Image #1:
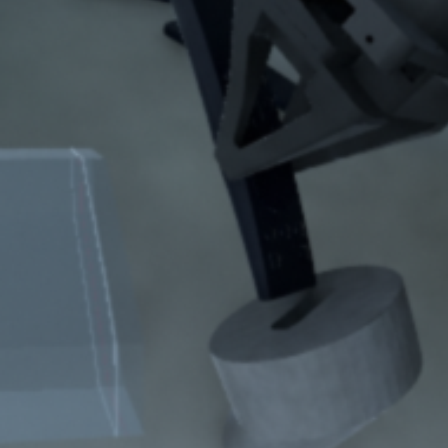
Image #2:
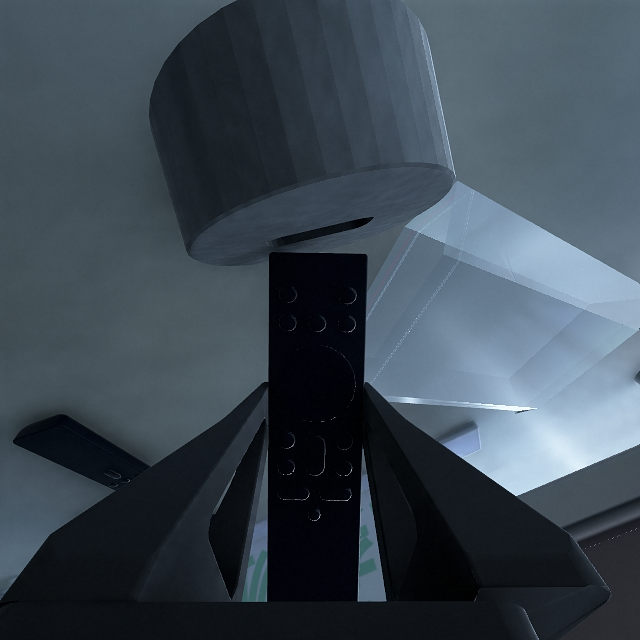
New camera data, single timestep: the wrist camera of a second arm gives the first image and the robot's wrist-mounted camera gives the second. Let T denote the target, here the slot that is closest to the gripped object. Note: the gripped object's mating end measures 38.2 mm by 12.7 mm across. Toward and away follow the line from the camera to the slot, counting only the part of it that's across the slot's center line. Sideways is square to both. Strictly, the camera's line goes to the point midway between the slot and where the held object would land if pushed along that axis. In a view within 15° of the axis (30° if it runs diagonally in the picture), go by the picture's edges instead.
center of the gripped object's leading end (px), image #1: (287, 294)
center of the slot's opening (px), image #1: (303, 308)
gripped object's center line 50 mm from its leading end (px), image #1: (263, 181)
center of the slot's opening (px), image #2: (319, 232)
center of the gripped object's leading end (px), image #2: (318, 254)
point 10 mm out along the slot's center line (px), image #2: (326, 259)
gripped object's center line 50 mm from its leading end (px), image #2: (316, 377)
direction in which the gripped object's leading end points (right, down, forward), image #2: [0.02, -1.00, -0.08]
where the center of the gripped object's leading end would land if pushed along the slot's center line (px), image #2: (314, 238)
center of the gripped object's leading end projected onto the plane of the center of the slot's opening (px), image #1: (292, 307)

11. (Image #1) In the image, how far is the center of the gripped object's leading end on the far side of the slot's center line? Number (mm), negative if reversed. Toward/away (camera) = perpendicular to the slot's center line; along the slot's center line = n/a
6

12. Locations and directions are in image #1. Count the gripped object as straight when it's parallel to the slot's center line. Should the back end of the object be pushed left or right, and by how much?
Left, 9.8°

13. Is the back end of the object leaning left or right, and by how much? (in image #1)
Right, 9.8°

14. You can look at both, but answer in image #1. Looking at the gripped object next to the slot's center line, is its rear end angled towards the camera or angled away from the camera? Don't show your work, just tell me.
away

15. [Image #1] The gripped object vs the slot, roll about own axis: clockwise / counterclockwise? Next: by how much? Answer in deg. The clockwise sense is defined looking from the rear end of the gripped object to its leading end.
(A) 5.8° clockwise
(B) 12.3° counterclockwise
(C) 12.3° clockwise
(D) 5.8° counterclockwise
D

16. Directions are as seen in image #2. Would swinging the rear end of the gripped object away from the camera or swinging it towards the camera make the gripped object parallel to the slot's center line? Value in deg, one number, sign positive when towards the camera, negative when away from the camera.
-1.4
